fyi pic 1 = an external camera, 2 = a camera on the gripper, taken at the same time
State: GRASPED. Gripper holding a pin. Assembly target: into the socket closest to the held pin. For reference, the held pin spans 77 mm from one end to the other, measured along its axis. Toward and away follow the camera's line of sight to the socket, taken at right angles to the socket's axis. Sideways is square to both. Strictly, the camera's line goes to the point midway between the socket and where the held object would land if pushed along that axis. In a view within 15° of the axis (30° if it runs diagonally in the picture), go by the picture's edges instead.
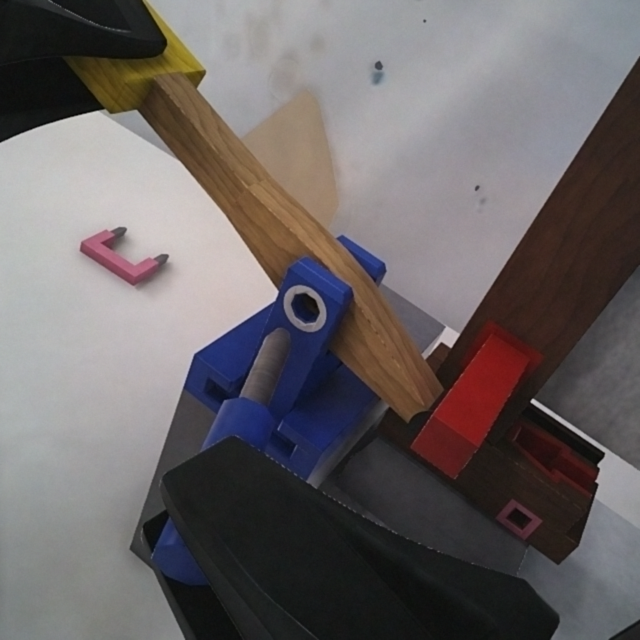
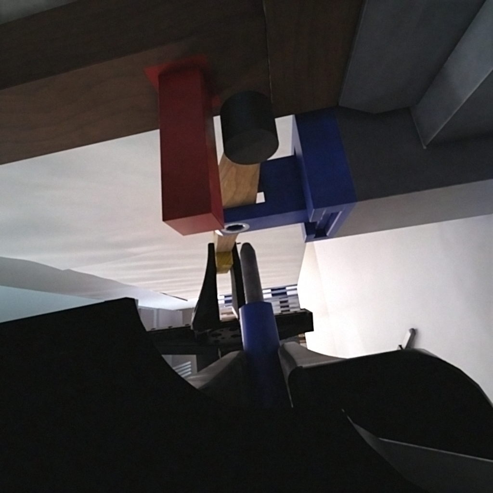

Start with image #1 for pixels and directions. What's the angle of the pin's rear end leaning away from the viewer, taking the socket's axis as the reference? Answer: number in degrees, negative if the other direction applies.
-5
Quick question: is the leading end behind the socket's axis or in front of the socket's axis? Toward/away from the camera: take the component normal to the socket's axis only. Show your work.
Image #1: leading end at (282, 333), socket at (304, 308)
Image #2: leading end at (246, 244), socket at (235, 228)
Let g be the gap along the axis, d the offset away from image #1's camera, and s the offset downward in image #1
s ≈ 2.0 mm
In image #1 it looks 9.5 mm out along the axis: 0.65 g + 0.76 d - 0.01 s = 9.5
In image #2 it looks 9.0 mm out along the axis: 0.94 g + 0.08 d - 0.32 s = 9.0
Solving: g = 9.9 mm, d = 4.1 mm
So: Behind
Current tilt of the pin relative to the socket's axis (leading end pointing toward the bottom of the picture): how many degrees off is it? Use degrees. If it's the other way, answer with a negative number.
-20
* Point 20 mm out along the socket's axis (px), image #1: (266, 336)
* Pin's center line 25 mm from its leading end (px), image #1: (257, 392)
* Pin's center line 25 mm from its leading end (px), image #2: (253, 288)
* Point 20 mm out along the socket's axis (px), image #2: (240, 265)
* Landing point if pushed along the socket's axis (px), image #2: (243, 226)
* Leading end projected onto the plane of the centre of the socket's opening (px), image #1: (300, 320)
